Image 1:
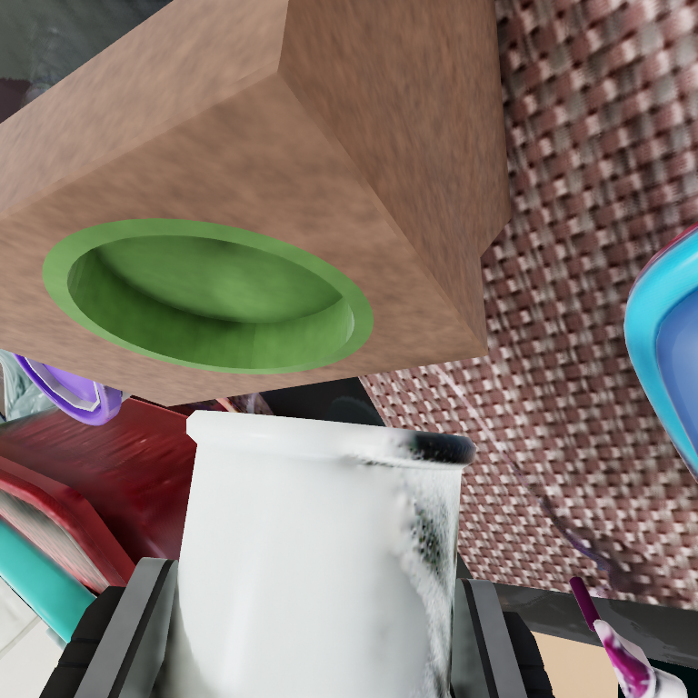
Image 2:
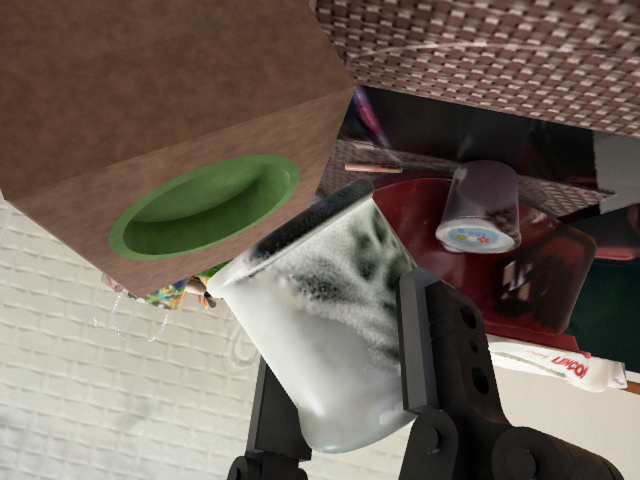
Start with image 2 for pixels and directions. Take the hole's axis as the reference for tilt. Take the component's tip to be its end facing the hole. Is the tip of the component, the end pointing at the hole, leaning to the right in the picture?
No
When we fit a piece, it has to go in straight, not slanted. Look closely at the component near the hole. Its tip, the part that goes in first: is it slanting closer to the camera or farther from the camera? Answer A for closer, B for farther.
A
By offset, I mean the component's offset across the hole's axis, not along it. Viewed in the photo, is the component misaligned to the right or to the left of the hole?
Right
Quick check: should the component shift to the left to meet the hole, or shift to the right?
It should shift to the left.
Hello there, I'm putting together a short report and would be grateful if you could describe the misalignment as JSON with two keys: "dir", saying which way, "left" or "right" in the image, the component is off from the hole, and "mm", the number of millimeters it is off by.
{"dir": "right", "mm": 21.4}
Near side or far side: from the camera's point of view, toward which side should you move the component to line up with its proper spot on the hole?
Far side
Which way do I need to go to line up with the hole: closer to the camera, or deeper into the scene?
Deeper into the scene.
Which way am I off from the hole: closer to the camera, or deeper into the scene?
Closer to the camera.
